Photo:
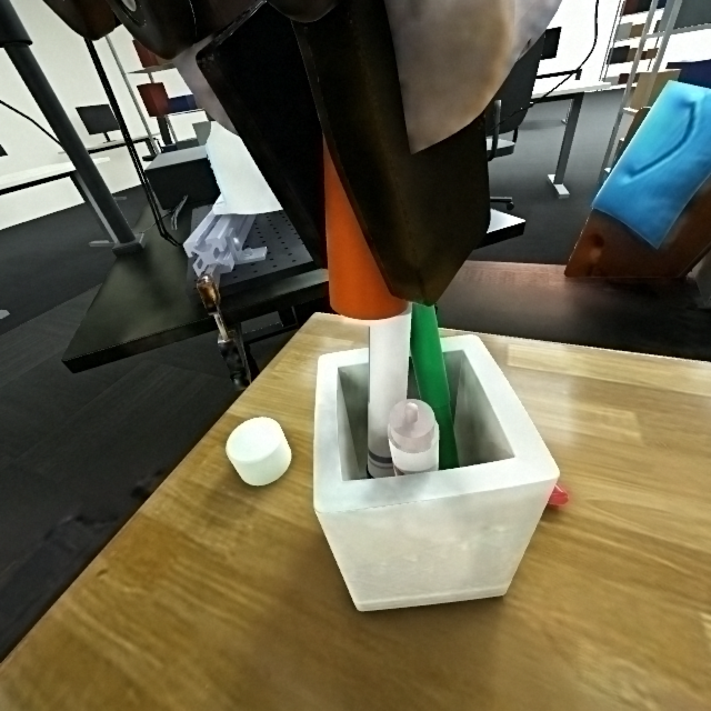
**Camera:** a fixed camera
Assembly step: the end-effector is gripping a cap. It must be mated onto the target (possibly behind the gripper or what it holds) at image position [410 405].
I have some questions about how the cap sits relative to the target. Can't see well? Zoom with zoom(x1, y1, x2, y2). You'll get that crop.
zoom(220, 200, 450, 430)
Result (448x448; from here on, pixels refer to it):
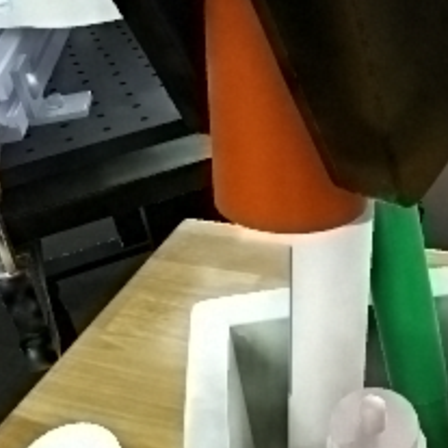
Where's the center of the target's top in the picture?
[371, 400]
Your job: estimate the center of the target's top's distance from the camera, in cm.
8.6 cm
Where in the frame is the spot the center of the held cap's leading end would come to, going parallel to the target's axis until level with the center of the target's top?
[314, 398]
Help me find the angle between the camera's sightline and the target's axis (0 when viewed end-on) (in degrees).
42
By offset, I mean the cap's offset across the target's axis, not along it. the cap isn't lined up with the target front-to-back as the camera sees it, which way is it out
back, away from the camera
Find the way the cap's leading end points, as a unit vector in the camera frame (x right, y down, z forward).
[0.01, 0.84, 0.55]
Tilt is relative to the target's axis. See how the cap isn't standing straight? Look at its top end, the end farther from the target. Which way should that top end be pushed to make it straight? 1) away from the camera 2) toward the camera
2
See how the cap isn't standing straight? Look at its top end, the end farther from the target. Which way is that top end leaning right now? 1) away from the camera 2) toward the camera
1
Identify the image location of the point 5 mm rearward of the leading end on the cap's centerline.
[291, 153]
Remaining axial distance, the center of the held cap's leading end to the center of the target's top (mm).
30.3 mm
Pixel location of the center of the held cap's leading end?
[291, 200]
